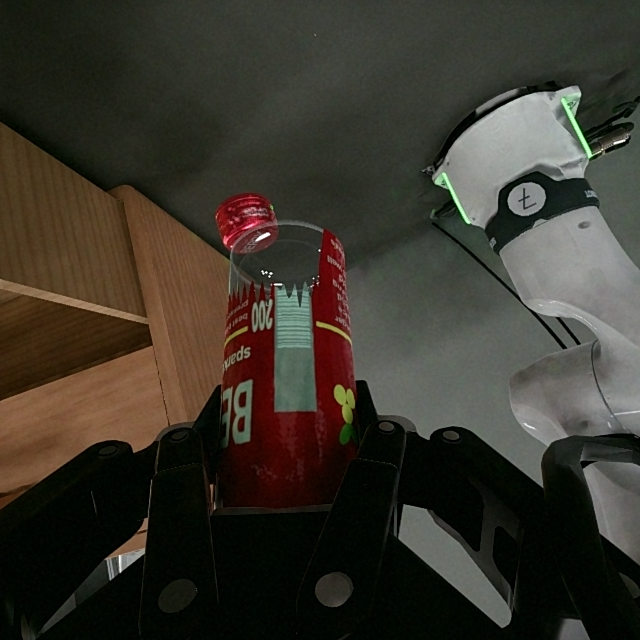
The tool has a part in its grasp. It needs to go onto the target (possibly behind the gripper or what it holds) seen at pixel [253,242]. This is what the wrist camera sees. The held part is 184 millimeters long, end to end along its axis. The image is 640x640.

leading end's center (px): (287,254)
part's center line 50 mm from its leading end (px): (288,347)
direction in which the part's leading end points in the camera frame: [-0.05, -0.87, 0.49]
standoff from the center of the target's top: 10 mm
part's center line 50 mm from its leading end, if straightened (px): (318,352)
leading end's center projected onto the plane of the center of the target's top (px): (281,236)

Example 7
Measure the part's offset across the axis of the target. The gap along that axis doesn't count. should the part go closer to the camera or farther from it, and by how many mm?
closer to the camera, 2 mm

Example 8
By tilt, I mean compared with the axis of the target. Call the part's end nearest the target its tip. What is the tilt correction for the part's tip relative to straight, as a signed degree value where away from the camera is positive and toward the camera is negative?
-17°

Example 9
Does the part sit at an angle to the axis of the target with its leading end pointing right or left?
right

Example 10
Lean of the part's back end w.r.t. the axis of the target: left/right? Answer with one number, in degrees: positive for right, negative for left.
-14
